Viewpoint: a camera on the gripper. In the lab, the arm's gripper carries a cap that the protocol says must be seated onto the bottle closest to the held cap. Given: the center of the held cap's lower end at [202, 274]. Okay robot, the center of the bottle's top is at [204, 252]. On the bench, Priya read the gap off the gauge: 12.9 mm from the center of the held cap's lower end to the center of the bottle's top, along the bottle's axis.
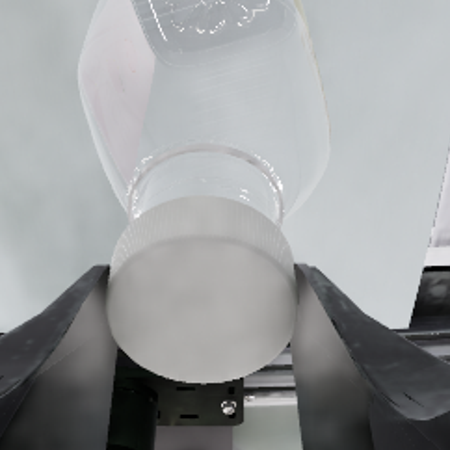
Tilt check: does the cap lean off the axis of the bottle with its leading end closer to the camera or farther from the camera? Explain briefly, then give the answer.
Leading end at [202, 274]
10 mm back along its center line: [202, 301]
If it were straight, that would be at [202, 305]
The difference has a component of 3.9 px closer to the camera
At about 3.1 px/mm, that's 3.9 / 3.1 = 1.3 mm
Its tail end leans asin(1.3 / 10) = 7° that way, so its leading end points farther from the camera
Answer: Farther

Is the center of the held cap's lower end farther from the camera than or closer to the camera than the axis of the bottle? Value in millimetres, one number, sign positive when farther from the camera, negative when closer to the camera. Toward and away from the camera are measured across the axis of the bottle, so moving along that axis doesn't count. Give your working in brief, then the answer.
Leading end at [202, 274], bottle at [204, 252]
Gap along the axis ≈ 12.9 mm
Pushed straight on, it lands at [203, 238]
Its miss has a component of 14.1 px closer to the camera
Scale that way ≈ 2.99 px/mm
Offset = 14.1 / 2.99 = 4.7 mm
Answer: -4.7

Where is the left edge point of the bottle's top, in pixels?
[130, 250]

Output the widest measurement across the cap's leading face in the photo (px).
182 px

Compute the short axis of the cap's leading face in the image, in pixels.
146 px

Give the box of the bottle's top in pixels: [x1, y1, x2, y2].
[131, 194, 277, 303]

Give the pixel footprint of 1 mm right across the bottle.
4.0

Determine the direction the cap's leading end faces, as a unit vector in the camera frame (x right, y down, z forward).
[0.02, -0.48, 0.88]

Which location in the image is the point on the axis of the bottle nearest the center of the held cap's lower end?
[203, 288]
